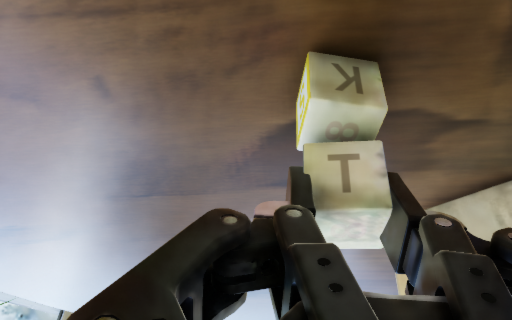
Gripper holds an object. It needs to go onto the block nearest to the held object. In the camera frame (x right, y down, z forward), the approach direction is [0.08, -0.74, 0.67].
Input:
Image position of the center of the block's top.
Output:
(339, 131)
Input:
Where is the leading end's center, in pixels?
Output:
(340, 164)
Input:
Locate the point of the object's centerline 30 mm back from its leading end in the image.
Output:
(346, 229)
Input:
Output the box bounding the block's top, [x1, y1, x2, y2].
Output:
[295, 97, 390, 161]
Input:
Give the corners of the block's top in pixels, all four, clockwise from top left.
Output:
(309, 97), (390, 108), (366, 161), (295, 152)
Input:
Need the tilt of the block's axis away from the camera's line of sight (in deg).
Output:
44°
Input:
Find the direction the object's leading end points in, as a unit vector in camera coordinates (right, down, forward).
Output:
[0.05, -0.78, 0.62]
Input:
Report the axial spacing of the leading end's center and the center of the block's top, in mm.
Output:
2.7 mm
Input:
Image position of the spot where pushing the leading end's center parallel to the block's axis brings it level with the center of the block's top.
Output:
(340, 159)
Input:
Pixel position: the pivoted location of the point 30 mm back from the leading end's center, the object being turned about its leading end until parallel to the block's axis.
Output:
(345, 226)
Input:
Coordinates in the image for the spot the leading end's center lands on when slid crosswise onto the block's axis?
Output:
(340, 136)
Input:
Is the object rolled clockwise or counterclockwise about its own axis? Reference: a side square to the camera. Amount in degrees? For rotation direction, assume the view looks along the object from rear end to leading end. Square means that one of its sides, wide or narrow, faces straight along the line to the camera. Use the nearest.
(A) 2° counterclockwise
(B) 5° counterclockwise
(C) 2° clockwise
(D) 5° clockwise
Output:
D
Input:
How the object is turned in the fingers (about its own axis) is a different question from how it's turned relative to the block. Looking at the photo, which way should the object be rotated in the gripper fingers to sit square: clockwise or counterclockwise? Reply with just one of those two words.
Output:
clockwise
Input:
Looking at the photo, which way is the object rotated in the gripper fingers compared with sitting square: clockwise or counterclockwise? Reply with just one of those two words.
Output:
counterclockwise
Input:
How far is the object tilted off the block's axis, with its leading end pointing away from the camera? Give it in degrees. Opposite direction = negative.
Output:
-4
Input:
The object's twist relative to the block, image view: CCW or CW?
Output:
CCW
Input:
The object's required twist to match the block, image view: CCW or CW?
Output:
CW
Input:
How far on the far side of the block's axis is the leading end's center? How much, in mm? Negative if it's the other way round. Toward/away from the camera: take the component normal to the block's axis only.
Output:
16.2
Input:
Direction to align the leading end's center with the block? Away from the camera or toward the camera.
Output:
toward
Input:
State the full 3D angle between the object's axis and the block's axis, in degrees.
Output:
4°
